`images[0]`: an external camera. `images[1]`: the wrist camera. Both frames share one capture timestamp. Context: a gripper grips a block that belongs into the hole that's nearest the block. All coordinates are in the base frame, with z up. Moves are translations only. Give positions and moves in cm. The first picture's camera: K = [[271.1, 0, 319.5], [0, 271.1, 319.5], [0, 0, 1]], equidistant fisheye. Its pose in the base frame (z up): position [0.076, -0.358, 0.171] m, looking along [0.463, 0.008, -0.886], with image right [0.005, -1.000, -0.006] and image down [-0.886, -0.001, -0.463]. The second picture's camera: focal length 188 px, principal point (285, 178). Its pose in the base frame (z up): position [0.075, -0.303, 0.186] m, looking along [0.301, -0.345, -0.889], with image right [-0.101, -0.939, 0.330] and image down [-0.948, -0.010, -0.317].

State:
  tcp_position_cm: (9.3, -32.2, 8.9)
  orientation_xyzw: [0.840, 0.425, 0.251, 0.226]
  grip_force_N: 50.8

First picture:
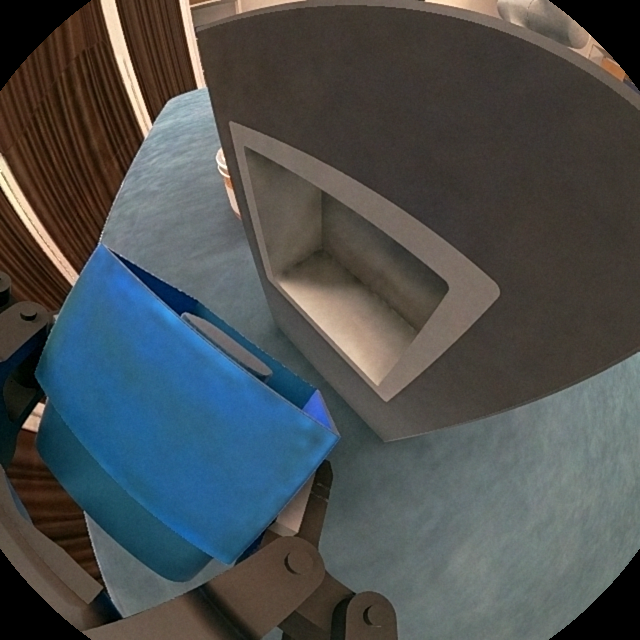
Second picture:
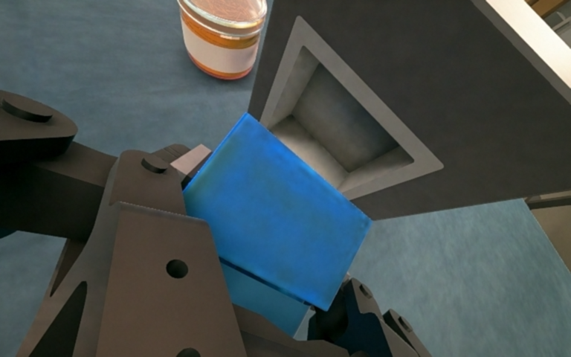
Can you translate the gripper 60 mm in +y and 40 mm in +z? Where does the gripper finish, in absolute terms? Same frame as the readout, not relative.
(9.3, -26.2, 12.9)
